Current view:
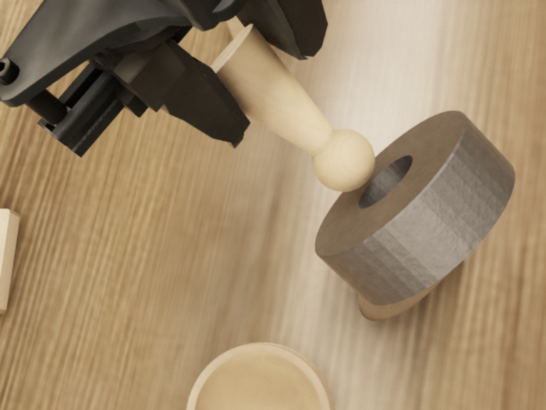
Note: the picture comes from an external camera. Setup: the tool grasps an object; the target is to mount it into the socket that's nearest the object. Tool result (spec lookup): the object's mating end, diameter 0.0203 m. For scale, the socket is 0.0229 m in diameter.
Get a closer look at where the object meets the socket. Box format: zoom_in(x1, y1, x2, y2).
zoom_in(170, 20, 460, 310)
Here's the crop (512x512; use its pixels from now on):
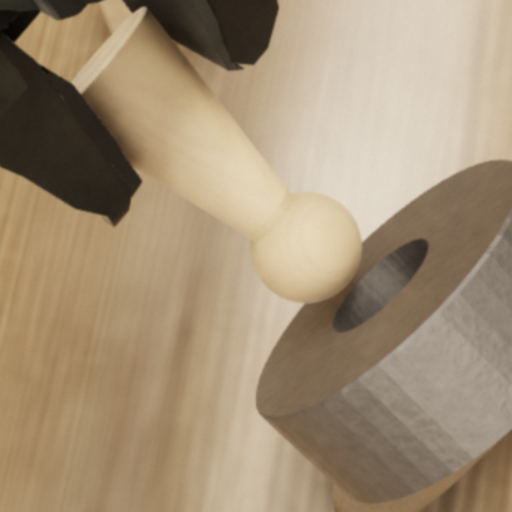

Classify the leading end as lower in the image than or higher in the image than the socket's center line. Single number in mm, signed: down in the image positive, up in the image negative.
+4.0

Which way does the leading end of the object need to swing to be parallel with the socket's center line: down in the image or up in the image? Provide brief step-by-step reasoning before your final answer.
Leading end at (344,282)
50 mm back along its center line: (143,102)
If it were straight, that would be at (150,89)
The difference has a component of 13.4 px down in the image
At about 5.76 px/mm, that's 13.4 / 5.76 = 2.3 mm
Its back end leans asin(2.3 / 50) = 3° that way, so its leading end points up in the image
Answer: down

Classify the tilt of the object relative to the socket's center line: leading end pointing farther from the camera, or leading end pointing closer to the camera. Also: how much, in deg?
6 deg farther

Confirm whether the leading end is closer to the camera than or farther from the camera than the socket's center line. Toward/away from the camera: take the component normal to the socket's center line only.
farther

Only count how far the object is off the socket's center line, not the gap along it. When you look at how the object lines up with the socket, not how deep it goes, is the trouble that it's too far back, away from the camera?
Yes

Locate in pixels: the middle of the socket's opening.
(379,285)

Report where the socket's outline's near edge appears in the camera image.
(393,298)

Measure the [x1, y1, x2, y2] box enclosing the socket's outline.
[332, 239, 428, 332]

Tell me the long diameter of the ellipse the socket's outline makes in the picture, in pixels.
129

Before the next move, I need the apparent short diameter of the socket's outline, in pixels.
36

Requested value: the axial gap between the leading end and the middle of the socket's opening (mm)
3.0

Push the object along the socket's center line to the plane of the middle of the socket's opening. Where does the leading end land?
(355,293)
